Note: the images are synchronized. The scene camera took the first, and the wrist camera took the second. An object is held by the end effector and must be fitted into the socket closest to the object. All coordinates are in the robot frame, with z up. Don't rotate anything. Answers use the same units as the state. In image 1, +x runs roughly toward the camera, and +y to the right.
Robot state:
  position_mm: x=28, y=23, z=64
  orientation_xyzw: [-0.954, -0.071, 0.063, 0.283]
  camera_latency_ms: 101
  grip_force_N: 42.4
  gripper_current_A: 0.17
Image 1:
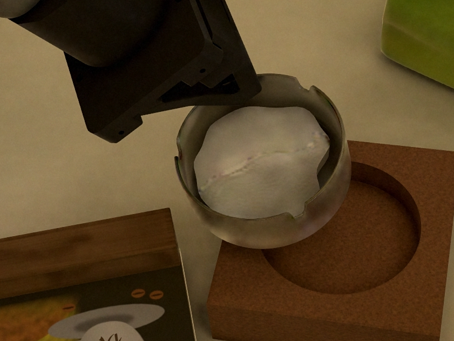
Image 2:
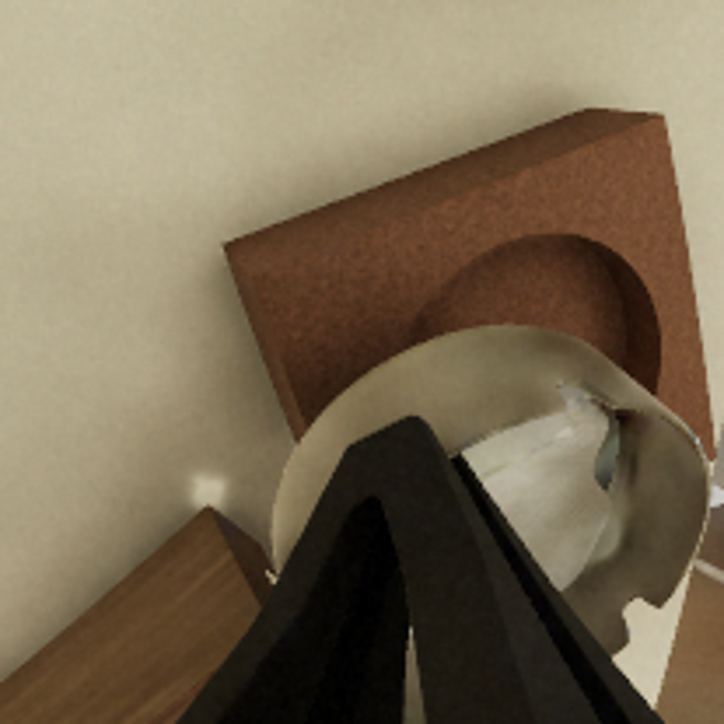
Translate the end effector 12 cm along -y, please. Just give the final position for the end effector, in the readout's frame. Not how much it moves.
x=28, y=-97, z=64
